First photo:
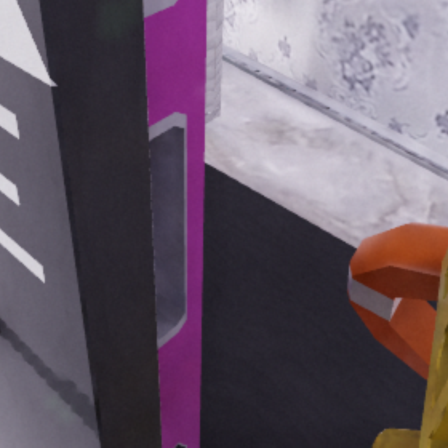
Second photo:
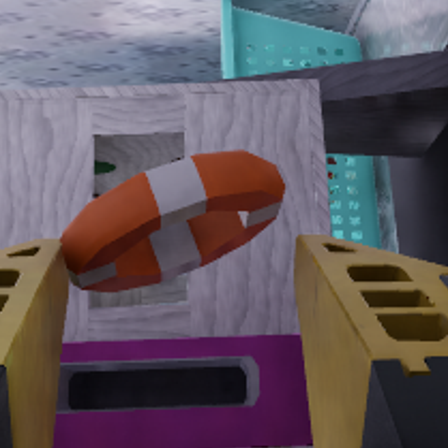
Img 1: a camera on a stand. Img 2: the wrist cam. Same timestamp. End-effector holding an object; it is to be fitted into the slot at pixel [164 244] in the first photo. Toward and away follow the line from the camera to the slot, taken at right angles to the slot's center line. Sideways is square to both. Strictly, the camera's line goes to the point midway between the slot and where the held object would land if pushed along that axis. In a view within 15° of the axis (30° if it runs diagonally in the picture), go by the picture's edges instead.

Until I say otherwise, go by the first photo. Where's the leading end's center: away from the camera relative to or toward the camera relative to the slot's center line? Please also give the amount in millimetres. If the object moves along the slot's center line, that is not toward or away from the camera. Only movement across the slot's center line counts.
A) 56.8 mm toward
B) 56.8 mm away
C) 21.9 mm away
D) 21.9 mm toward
C
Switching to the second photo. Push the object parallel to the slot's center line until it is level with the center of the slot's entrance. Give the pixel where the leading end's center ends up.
[179, 274]
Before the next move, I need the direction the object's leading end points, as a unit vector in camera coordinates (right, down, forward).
[-0.05, 0.53, 0.85]
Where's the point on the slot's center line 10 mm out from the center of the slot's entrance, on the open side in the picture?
[146, 382]
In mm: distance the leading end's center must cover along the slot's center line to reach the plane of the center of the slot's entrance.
23.3 mm
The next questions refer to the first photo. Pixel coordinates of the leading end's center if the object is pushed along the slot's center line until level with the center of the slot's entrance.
[253, 207]
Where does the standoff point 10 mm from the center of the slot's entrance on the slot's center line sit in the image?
[207, 274]
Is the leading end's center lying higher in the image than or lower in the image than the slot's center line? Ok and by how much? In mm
higher, 14.7 mm
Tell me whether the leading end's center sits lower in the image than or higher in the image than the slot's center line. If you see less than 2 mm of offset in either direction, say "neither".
higher
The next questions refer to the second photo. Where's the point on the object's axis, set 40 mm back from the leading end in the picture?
[175, 194]
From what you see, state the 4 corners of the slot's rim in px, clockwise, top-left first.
[50, 365], [247, 358], [249, 403], [49, 411]
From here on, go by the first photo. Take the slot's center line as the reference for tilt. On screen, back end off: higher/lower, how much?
Higher, 3°
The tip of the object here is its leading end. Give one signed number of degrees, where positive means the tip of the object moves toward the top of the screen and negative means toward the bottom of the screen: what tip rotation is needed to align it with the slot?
3
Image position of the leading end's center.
[354, 265]
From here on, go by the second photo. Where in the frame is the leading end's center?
[174, 258]
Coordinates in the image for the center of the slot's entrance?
[149, 384]
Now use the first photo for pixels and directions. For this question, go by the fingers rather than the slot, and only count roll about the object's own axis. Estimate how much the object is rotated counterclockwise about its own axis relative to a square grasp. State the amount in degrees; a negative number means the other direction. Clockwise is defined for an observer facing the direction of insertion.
20
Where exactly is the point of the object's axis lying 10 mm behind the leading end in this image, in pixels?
[408, 293]
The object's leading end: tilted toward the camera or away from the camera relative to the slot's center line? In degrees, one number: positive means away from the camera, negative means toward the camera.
-7
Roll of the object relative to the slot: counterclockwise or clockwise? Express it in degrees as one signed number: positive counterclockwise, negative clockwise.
19
